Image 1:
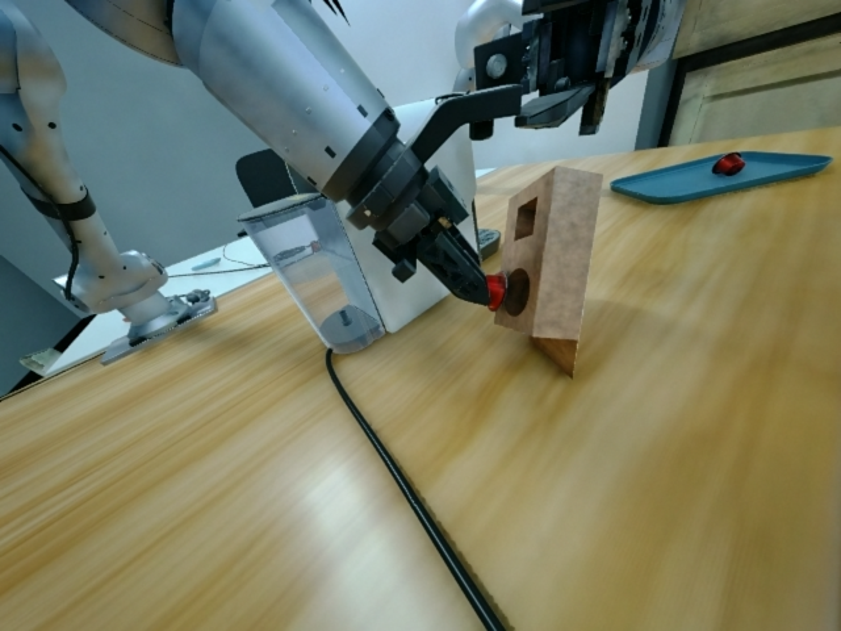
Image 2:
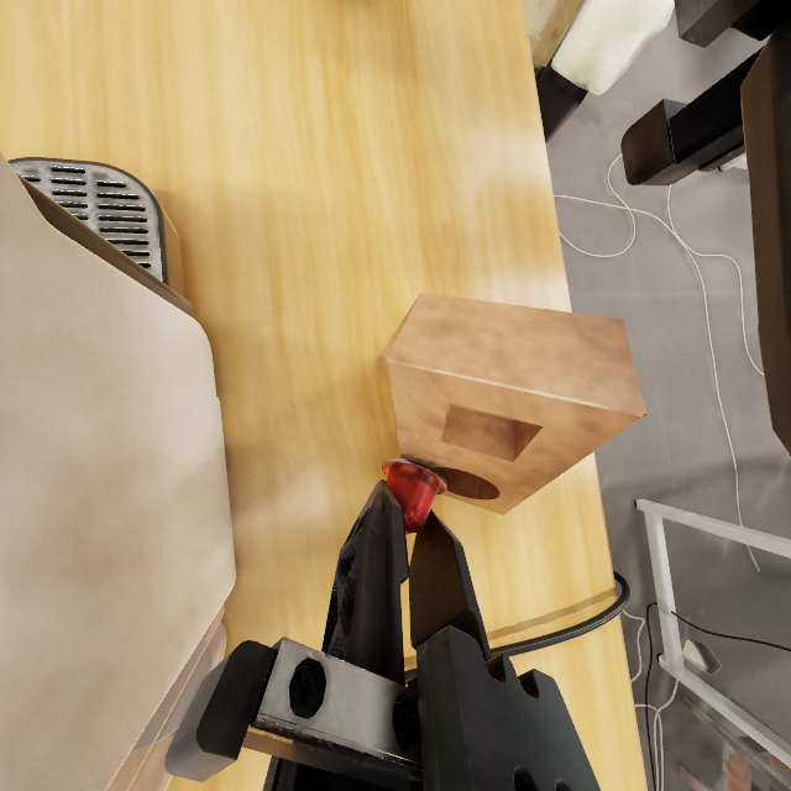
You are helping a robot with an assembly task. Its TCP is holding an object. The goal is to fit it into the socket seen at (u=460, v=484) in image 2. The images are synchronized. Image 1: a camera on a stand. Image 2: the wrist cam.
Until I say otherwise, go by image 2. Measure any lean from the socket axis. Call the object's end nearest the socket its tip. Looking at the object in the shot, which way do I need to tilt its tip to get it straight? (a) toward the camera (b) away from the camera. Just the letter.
a
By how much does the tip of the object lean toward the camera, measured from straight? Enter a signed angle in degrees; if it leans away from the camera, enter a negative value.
-5.6°
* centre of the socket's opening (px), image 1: (515, 292)
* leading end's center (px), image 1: (497, 291)
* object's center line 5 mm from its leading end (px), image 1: (492, 290)
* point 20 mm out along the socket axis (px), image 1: (492, 290)
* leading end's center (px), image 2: (413, 476)
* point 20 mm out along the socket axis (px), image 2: (451, 524)
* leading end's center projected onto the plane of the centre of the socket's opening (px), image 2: (415, 469)
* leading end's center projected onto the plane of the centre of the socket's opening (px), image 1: (501, 292)
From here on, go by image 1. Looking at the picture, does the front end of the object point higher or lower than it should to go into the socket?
lower
